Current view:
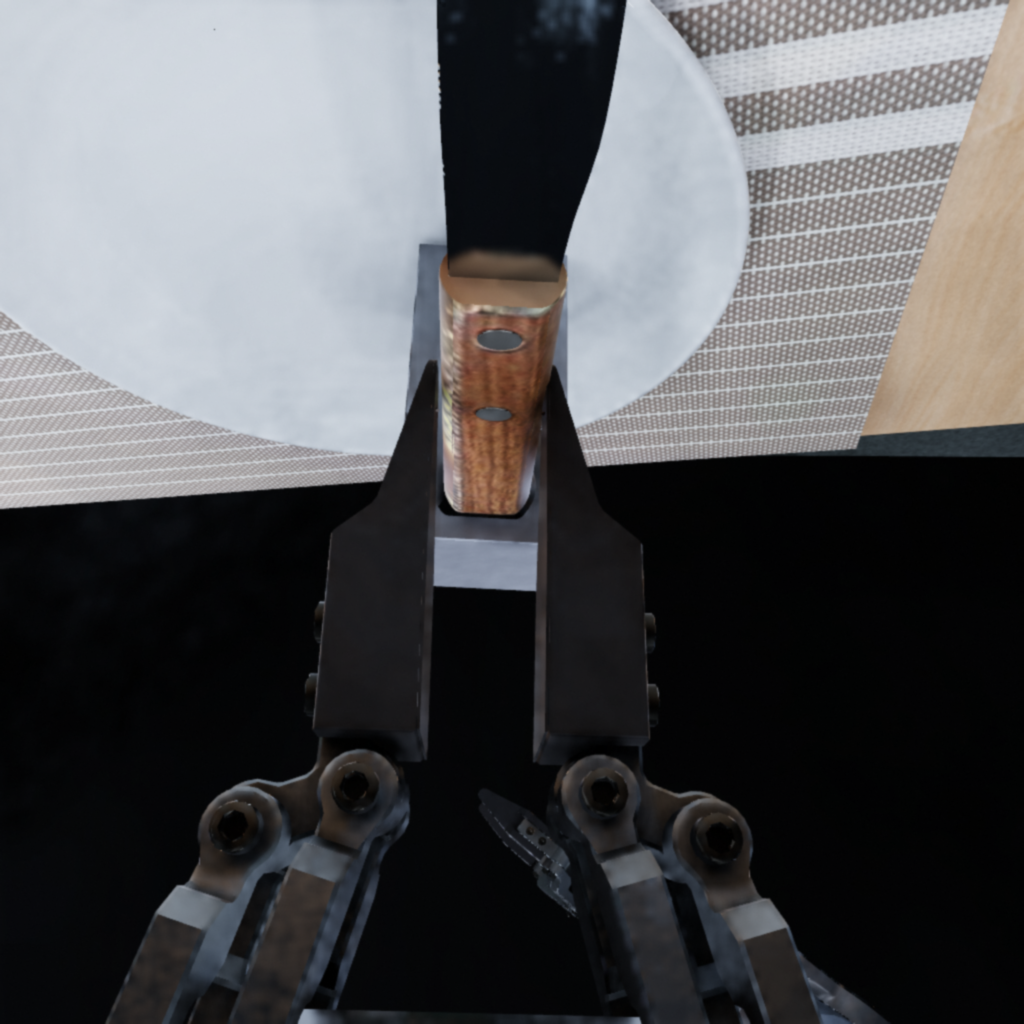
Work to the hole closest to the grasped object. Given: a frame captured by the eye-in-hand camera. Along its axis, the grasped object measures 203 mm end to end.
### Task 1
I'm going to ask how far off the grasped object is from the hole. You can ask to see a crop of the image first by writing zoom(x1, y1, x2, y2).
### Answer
zoom(350, 270, 690, 610)
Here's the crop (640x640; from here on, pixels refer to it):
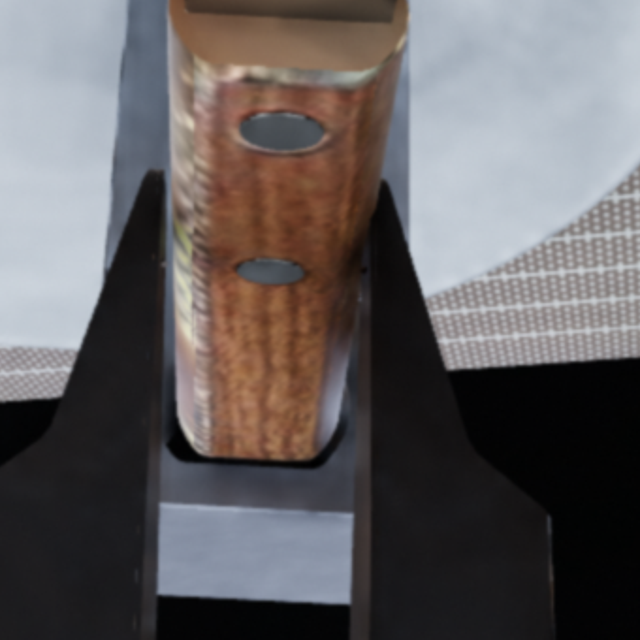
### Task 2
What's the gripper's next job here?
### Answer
Swing the grasped object's rear end 9° further from the camera, pivoting on its leading end. Shift the grasped object 2.6 mm further from the camera. Then slide it straight in.
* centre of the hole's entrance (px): (251, 401)
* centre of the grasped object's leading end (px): (257, 414)
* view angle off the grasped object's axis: 16°
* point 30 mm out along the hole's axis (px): (266, 283)
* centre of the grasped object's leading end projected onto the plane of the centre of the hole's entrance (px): (256, 421)
